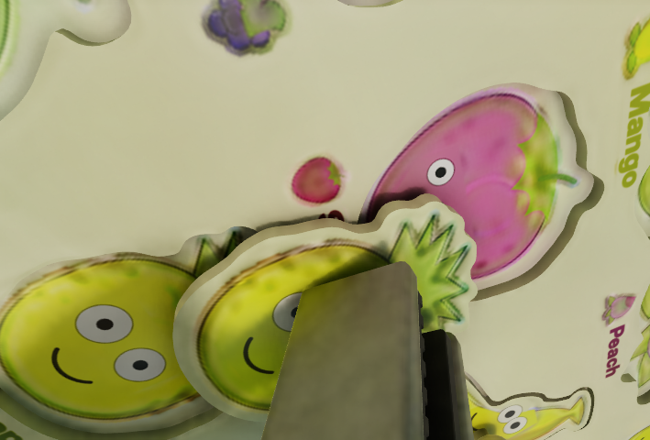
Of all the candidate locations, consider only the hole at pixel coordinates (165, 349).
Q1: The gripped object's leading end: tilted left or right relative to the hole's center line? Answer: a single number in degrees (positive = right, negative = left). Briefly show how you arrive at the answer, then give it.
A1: Leading end at (336, 311)
10 mm back along its center line: (349, 346)
If it were straight, that would be at (348, 347)
The difference has a component of 1.6 px right
At about 5.18 px/mm, that's 1.6 / 5.18 = 0.3 mm
Its back end leans asin(0.3 / 10) = 2° that way, so its leading end points left
=> -2
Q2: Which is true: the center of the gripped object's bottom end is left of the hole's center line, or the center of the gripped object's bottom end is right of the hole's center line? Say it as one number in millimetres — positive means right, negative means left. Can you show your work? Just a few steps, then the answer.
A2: Leading end at (336, 311), hole at (165, 349)
Gap along the axis ≈ 1.9 mm
Pushed straight in, it lands at (334, 305)
Its miss has a component of 172.4 px right
Scale that way ≈ 5.01 px/mm
Offset = 172.4 / 5.01 = 34.4 mm
=> 34.4
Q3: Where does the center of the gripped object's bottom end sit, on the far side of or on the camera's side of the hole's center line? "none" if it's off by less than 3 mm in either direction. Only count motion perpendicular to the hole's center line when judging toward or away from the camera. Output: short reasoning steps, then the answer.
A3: Leading end at (336, 311), hole at (165, 349)
Gap along the axis ≈ 1.9 mm
Pushed straight in, it lands at (334, 305)
Its miss has a component of 21.8 px towards the camera
Scale that way ≈ 3.6 px/mm
Offset = 21.8 / 3.6 = 6.1 mm
=> Camera's side
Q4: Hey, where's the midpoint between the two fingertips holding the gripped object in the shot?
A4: (383, 333)
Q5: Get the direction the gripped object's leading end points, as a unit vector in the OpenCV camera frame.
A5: [-0.28, -0.49, 0.83]
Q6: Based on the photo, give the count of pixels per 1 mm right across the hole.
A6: 5.4
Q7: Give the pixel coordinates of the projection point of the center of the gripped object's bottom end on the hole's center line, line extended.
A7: (164, 357)
